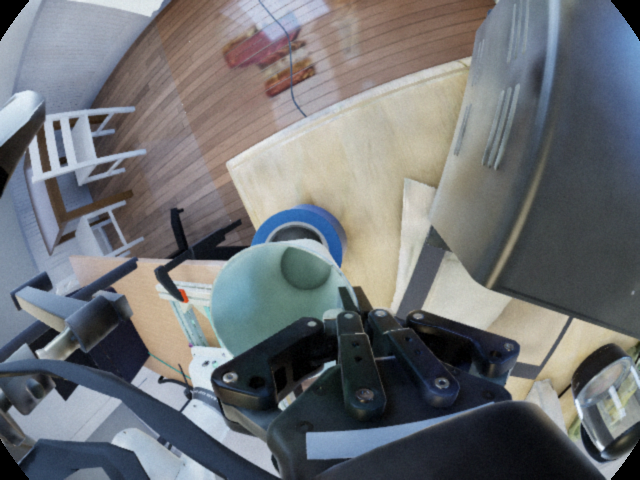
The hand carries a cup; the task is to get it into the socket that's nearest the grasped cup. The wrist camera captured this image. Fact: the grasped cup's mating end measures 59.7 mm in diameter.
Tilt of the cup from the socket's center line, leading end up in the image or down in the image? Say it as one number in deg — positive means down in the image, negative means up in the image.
-14
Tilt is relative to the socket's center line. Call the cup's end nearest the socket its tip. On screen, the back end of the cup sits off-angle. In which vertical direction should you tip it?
Up
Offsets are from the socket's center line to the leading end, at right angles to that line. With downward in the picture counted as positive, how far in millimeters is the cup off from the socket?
+11 mm
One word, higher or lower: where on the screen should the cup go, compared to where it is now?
higher
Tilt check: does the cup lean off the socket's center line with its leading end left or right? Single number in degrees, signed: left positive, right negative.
-7
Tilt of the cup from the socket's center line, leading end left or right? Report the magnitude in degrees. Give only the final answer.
right, 7 degrees
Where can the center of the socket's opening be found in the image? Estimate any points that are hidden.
(295, 254)
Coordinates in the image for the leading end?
(306, 265)
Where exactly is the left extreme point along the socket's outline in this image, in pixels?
(265, 254)
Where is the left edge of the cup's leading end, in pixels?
(279, 264)
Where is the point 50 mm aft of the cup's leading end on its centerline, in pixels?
(299, 279)
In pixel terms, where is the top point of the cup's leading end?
(305, 238)
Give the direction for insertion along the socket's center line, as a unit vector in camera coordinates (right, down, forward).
[-0.06, 0.09, 0.99]
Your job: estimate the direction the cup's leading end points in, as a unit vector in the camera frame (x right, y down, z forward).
[0.06, -0.15, 0.99]
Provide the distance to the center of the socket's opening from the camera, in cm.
27.8 cm
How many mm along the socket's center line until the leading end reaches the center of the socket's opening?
Hard to tell from nearly end-on: about 0 to 29 mm. A side view would help.
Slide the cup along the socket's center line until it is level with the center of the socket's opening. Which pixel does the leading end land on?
(306, 265)
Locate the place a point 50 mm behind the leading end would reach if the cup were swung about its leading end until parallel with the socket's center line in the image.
(306, 265)
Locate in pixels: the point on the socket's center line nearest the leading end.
(295, 254)
